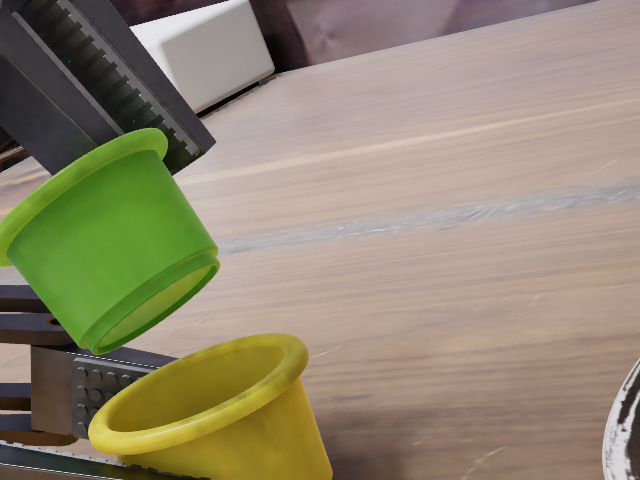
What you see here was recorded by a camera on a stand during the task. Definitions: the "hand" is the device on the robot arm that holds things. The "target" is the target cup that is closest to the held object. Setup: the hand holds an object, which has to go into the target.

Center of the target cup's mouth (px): (195, 384)
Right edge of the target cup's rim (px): (284, 345)
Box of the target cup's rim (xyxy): [106, 340, 284, 431]
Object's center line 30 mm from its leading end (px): (84, 206)
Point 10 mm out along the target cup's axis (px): (178, 346)
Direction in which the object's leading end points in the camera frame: [0.59, 0.80, -0.14]
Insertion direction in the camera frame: [0.37, 0.90, 0.23]
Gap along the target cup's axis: 19.8 mm
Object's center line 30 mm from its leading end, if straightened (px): (107, 192)
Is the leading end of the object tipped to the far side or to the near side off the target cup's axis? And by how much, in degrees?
Near side, 23°
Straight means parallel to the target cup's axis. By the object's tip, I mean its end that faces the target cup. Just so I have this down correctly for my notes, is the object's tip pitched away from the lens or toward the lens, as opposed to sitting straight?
Toward
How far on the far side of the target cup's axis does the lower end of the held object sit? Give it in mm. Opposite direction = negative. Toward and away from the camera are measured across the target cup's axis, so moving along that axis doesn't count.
1.5
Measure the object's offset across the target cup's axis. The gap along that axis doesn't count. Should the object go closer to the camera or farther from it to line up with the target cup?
Closer
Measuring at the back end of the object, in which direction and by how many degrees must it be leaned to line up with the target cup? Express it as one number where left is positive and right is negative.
-12°
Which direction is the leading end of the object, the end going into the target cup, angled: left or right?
right
